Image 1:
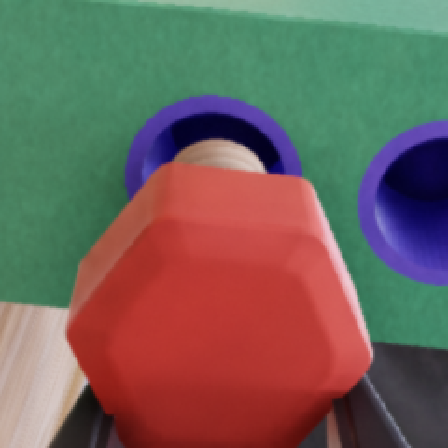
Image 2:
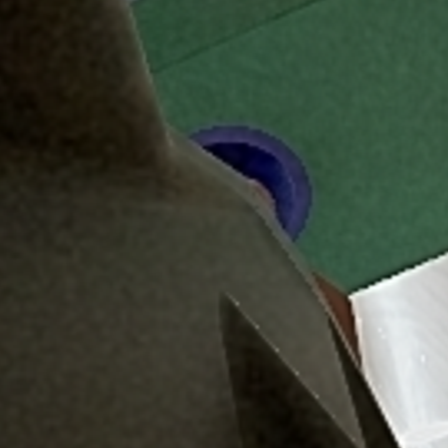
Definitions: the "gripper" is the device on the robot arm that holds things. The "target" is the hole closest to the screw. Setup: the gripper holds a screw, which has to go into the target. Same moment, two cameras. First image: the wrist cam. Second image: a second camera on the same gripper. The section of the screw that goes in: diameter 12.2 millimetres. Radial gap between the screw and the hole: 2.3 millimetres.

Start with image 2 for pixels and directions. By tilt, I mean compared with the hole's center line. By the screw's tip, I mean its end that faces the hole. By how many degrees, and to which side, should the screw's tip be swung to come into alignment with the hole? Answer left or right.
7 degrees, left
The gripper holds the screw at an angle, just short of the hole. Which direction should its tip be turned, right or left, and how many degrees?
Left, 7 degrees
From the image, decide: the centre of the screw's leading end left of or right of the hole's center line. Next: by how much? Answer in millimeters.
0.4 mm left
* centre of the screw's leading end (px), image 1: [215, 185]
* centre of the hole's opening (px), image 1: [213, 180]
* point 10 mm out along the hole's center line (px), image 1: [202, 216]
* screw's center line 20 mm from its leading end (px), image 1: [218, 270]
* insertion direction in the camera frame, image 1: [0.05, -0.30, 0.95]
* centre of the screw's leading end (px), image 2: [223, 212]
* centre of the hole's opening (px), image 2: [225, 204]
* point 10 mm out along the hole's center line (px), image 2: [237, 250]
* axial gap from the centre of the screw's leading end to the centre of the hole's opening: 1.4 mm
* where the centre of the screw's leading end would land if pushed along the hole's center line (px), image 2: [222, 206]
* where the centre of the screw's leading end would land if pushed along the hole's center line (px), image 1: [217, 180]
